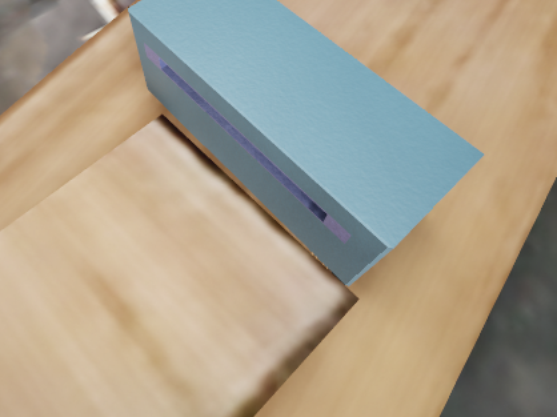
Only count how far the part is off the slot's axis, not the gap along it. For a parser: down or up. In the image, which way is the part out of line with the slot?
down
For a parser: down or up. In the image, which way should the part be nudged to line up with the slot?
up
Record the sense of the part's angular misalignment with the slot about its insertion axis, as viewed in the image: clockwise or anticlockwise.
anticlockwise
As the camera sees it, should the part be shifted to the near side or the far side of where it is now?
the far side
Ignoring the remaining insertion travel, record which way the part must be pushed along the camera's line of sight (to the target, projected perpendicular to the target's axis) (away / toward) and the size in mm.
Away, 13.8 mm
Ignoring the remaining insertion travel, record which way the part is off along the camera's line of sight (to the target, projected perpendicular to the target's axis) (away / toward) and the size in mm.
Toward, 13.8 mm
